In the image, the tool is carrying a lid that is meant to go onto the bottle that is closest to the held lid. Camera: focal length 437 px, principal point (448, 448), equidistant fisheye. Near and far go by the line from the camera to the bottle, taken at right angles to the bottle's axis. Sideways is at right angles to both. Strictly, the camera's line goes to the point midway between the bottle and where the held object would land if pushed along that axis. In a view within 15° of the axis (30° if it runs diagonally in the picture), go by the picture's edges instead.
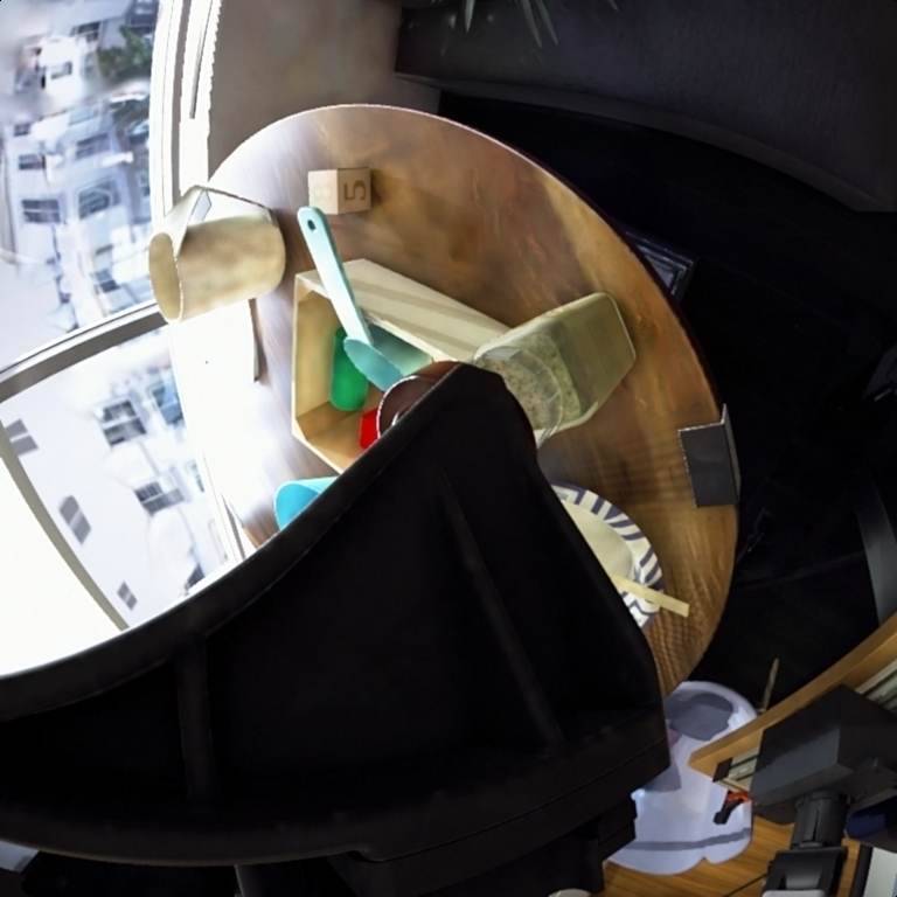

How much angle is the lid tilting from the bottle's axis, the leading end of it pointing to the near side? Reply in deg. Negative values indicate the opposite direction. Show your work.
Leading end at (464, 436)
10 mm back along its center line: (442, 453)
If it were straight, that would be at (443, 453)
The difference has a component of 0.5 px to the far side
At about 2.61 px/mm, that's 0.5 / 2.61 = 0.2 mm
Its rear end leans asin(0.2 / 10) = 1° that way, so its leading end points to the near side
Answer: 1

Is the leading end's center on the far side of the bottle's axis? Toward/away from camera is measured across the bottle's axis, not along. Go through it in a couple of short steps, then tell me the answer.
Leading end at (464, 436), bottle at (500, 407)
Gap along the axis ≈ 33.8 mm
Pushed straight on, it lands at (519, 394)
Its miss has a component of 23.4 px to the near side
Scale that way ≈ 2.36 px/mm
Offset = 23.4 / 2.36 = 9.9 mm
Answer: no
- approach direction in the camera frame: [0.57, -0.44, 0.69]
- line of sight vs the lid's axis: 45°
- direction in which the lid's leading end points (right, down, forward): [0.58, -0.45, 0.68]
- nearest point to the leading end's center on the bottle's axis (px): (444, 450)
